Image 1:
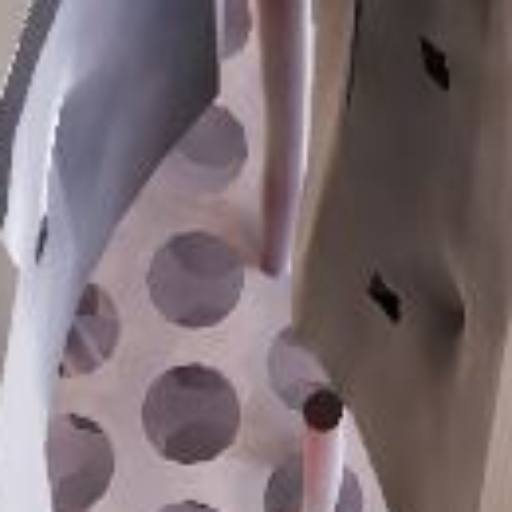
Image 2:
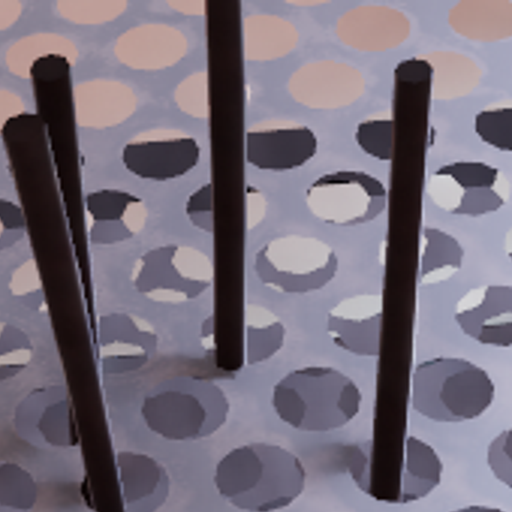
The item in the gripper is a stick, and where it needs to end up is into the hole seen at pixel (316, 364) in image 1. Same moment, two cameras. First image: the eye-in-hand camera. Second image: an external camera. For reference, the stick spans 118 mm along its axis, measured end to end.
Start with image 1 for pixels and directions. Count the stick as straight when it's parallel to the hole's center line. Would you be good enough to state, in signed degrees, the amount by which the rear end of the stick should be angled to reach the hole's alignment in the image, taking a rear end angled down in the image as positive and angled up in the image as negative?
+3°
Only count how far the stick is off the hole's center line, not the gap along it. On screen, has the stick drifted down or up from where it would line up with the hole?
Up
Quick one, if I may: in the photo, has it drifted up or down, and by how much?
Up, 8 mm
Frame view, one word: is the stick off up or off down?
up
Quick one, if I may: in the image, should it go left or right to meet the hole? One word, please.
right
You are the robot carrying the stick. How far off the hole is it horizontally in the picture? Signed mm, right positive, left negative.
-3 mm
